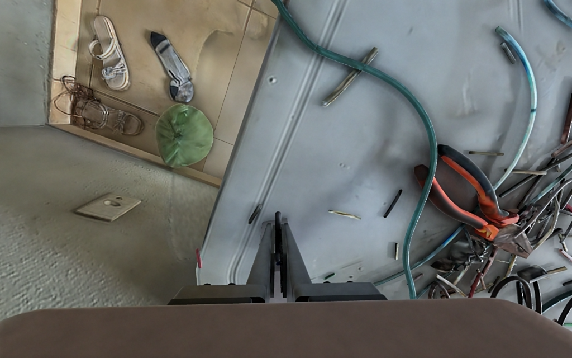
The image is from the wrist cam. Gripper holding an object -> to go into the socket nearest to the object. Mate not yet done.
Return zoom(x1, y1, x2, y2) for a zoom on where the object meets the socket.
zoom(220, 190, 320, 290)
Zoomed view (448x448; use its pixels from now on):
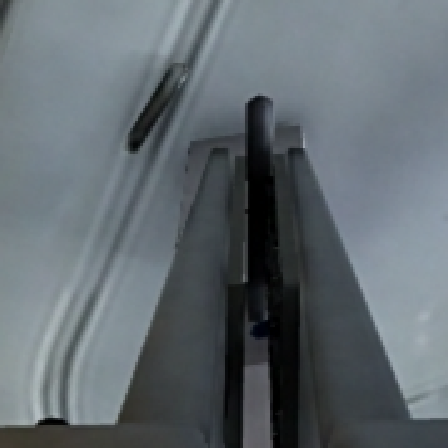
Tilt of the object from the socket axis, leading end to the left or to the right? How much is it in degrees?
8.3° left
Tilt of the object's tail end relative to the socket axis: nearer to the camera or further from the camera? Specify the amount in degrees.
8.9° nearer
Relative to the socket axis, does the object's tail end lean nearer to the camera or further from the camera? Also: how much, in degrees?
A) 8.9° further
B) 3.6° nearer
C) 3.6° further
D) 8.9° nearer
D
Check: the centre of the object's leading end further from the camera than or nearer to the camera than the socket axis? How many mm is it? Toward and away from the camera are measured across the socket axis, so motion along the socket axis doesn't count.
0 mm
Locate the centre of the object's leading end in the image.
(256, 322)
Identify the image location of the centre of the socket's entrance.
(269, 327)
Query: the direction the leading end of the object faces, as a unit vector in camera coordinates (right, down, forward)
[-0.03, 0.92, 0.40]
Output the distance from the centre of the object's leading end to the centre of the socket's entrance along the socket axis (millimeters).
1
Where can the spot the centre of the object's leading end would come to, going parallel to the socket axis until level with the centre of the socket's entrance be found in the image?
(257, 328)
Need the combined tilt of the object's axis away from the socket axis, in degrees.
12.2
